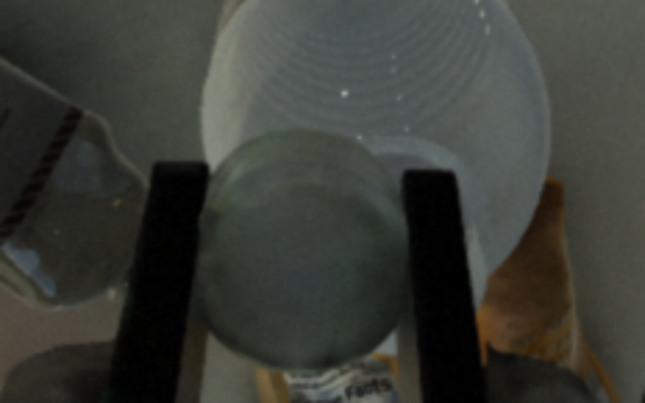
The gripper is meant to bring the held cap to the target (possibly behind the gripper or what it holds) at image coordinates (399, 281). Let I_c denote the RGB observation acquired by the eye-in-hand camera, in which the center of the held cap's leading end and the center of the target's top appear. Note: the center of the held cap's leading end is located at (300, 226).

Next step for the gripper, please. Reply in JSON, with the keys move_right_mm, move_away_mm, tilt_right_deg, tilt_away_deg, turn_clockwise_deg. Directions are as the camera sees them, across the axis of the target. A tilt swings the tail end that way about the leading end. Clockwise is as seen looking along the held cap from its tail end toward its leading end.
{"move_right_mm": 12.6, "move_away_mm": 11.7, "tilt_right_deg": -1, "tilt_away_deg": 8, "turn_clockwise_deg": 0}
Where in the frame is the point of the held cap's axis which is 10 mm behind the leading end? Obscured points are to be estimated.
(301, 259)
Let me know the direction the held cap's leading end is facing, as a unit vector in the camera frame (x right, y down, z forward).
[-0.02, -0.18, 0.98]
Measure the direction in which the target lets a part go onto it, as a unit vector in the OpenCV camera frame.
[0.00, -0.31, 0.95]
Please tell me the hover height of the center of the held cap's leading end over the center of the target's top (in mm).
4 mm
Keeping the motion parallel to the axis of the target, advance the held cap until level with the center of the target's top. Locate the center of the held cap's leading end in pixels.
(301, 212)
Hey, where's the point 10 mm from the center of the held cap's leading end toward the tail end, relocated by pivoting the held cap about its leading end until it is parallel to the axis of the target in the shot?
(300, 270)
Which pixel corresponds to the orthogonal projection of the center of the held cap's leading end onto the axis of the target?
(401, 297)
